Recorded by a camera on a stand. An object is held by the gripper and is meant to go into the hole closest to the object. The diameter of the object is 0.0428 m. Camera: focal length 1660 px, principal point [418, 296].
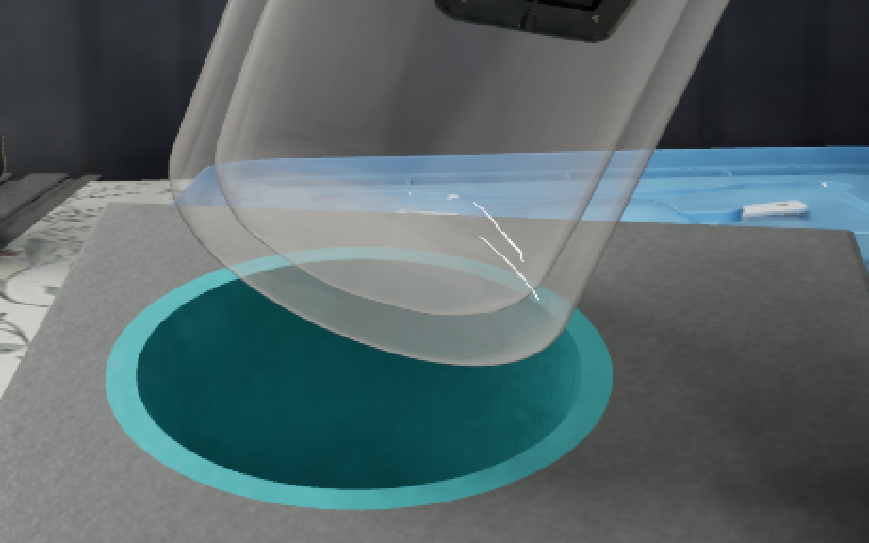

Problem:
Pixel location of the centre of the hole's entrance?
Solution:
[360, 360]
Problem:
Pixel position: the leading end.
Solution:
[358, 267]
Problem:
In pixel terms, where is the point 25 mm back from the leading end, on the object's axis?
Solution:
[456, 43]
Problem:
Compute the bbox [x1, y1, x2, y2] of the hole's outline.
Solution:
[136, 259, 582, 489]
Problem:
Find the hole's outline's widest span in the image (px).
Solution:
446 px
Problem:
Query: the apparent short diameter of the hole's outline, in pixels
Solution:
230 px
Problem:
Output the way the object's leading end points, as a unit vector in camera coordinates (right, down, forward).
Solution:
[-0.39, 0.85, 0.36]
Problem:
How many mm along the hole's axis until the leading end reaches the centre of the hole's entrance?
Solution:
8.1 mm
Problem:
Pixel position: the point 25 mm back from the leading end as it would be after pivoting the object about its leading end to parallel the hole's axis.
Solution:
[356, 30]
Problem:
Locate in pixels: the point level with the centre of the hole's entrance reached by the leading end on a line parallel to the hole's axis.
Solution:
[358, 337]
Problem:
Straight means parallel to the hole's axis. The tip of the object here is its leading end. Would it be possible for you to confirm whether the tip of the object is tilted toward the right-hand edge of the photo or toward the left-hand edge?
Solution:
It is tilted toward the left-hand edge.
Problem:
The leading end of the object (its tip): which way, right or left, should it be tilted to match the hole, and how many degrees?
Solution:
Right, 22°
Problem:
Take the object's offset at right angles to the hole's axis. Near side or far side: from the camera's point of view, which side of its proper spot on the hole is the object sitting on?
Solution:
Far side
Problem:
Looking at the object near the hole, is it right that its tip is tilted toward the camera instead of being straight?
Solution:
Yes
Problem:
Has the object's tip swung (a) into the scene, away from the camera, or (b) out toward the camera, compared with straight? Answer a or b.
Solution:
b
